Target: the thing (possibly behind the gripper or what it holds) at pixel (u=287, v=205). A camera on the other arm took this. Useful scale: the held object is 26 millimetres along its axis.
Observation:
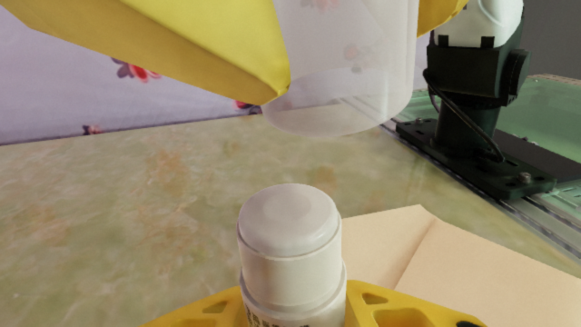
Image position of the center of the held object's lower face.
[333, 96]

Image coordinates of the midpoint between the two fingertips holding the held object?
[353, 58]

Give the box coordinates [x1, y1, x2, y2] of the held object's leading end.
[263, 65, 412, 138]

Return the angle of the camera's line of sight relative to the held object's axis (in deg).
63°

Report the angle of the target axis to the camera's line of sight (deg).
54°

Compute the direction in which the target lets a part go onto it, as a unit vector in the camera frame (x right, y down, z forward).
[0.05, 0.88, 0.47]

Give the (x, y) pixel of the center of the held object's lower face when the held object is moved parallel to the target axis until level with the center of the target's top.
[331, 201]

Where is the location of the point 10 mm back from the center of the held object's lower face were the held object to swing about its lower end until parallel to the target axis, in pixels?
[334, 33]

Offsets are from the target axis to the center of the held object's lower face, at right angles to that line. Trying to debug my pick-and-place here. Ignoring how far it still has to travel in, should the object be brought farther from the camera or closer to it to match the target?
Closer

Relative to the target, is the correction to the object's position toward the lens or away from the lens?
Toward the lens

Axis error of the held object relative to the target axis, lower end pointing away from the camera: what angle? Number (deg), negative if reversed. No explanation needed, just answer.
+11

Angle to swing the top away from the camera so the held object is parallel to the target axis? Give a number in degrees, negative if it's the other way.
+11

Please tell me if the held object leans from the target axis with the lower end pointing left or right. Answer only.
right

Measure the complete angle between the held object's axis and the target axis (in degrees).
14°
